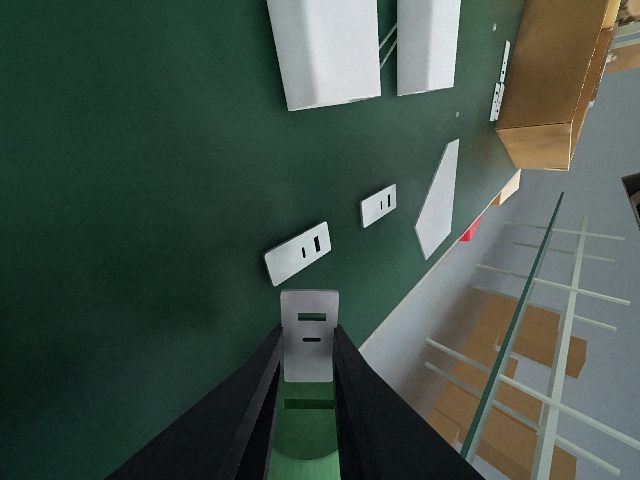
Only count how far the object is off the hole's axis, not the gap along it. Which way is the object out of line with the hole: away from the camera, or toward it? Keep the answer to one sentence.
It is out of line toward the camera.
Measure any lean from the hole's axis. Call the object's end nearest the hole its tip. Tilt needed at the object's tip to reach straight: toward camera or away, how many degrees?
Toward, 7°
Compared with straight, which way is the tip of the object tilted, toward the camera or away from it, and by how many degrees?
Away from the camera, 7°
